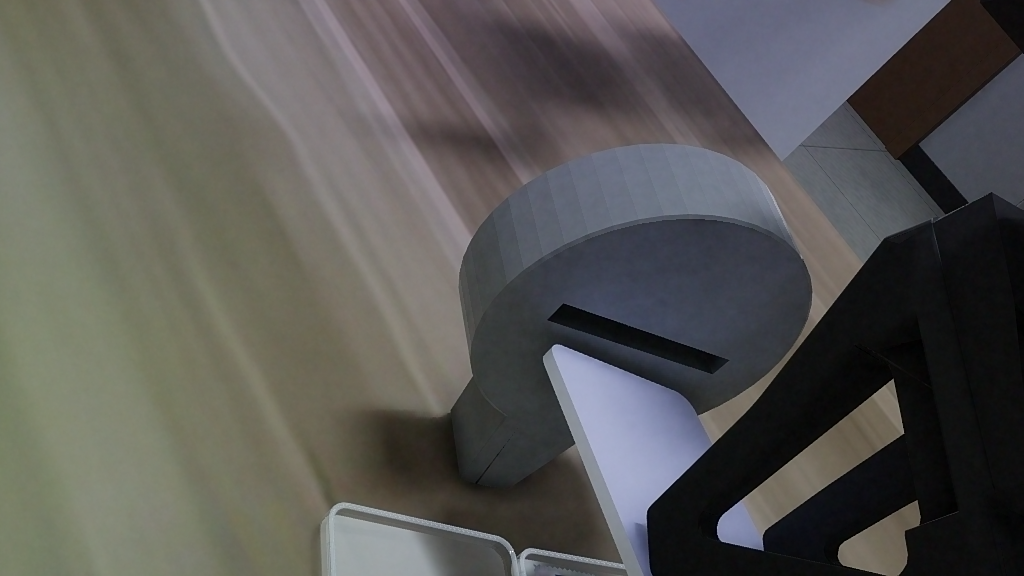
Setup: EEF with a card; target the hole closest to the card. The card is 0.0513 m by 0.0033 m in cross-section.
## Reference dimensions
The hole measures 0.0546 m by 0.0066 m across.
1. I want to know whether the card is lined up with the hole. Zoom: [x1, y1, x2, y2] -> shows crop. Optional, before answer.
[480, 156, 900, 576]
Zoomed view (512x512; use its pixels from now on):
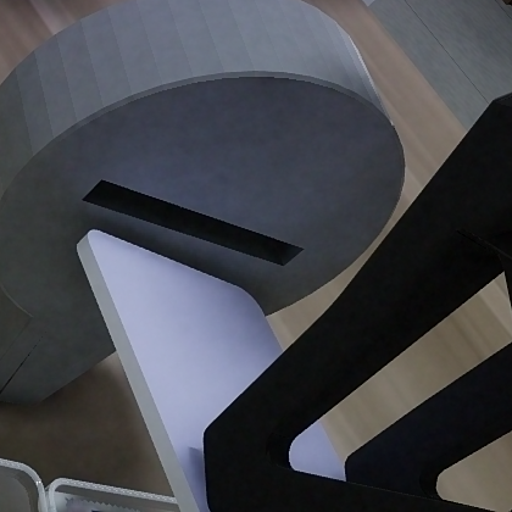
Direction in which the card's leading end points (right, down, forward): [-0.26, -0.67, 0.69]
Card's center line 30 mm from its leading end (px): (221, 382)
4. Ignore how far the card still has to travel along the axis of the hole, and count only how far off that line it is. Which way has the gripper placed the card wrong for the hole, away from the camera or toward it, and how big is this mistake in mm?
Away from the camera, 5.2 mm.
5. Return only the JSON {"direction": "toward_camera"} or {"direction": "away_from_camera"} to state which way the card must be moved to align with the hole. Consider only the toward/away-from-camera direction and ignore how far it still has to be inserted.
{"direction": "toward_camera"}
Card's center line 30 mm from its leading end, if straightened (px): (202, 392)
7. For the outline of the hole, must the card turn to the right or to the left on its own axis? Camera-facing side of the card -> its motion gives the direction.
Left
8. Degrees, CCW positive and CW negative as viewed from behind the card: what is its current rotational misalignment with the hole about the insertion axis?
-6.3°
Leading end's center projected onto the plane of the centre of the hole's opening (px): (163, 251)
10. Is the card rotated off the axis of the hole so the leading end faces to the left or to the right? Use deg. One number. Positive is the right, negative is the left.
-7.4
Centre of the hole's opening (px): (198, 225)
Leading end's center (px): (166, 265)
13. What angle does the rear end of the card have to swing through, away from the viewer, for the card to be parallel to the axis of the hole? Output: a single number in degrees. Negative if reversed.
3.0
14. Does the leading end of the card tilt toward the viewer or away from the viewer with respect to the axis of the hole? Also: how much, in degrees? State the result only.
Away, 3.0°
